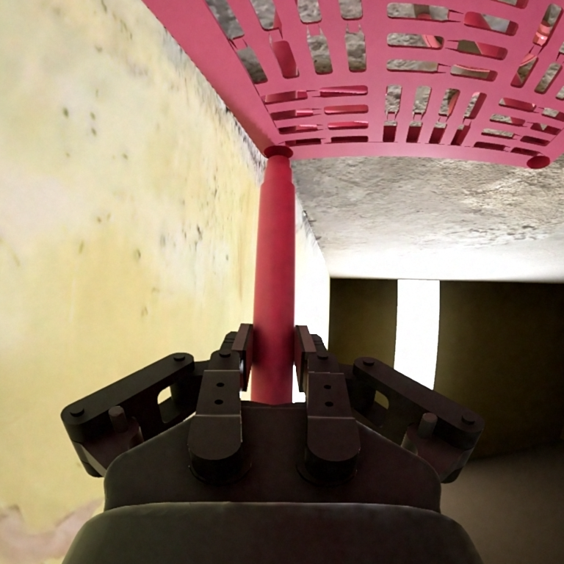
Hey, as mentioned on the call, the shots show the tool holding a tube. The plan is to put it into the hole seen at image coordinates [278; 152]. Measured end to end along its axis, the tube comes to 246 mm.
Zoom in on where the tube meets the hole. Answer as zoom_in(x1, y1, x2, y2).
zoom_in(220, 130, 350, 260)
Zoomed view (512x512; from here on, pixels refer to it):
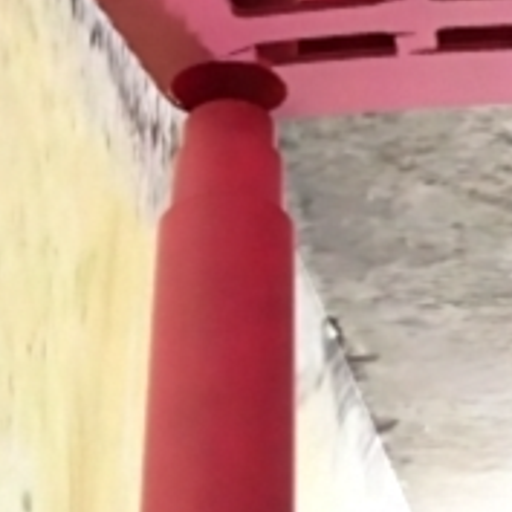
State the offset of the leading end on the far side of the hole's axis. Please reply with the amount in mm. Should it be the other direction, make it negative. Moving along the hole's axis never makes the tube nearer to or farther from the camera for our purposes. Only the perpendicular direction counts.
11
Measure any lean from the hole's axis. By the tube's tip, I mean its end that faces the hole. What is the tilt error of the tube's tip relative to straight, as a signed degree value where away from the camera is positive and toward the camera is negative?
+13°
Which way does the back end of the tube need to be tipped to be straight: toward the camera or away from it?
The back end needs to be tipped away from the camera.
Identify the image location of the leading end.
[229, 131]
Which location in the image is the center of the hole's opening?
[229, 89]
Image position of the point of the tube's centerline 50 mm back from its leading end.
[222, 356]
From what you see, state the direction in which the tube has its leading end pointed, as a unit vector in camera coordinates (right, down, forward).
[0.02, -0.96, 0.29]
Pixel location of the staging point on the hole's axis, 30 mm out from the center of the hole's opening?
[222, 237]
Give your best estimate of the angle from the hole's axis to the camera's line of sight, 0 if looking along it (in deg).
59 deg
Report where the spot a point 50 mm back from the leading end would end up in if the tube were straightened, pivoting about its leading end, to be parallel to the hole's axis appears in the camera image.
[218, 380]
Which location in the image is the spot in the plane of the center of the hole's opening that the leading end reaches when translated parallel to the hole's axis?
[230, 118]
